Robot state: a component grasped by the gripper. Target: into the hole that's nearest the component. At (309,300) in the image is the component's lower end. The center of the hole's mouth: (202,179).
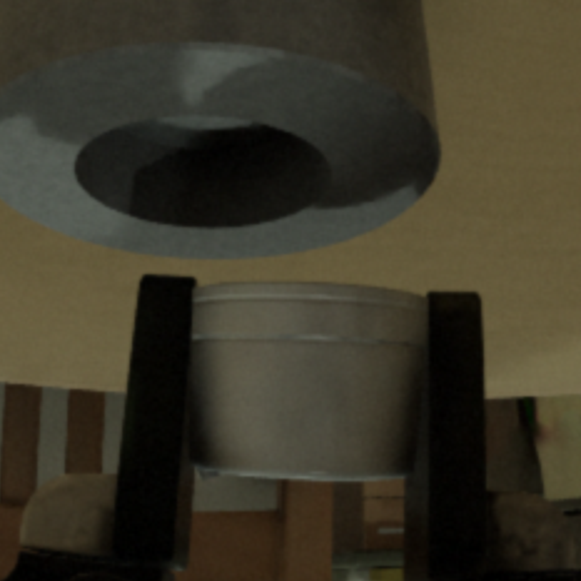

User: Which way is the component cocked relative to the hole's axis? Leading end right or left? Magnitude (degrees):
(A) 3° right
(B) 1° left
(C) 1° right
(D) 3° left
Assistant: A

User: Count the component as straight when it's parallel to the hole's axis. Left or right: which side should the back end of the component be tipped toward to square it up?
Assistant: Right

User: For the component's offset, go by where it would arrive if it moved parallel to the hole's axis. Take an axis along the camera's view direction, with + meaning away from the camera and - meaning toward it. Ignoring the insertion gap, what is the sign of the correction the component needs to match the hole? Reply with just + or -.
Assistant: -

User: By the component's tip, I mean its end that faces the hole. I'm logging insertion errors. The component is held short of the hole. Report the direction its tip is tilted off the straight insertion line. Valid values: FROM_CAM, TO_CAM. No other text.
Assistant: TO_CAM

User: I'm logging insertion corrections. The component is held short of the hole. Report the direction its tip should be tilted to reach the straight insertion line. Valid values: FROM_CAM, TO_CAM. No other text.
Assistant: FROM_CAM
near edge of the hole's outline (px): (195,115)
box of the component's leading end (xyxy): [187, 280, 432, 315]
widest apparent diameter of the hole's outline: 258 px
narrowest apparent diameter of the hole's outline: 111 px
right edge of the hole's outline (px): (331,179)
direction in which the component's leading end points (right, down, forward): [0.06, -0.92, 0.39]
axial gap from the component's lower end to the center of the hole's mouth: 17 mm
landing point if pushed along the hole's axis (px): (306,186)
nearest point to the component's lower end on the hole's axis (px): (199,294)
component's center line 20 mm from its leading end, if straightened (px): (312,447)
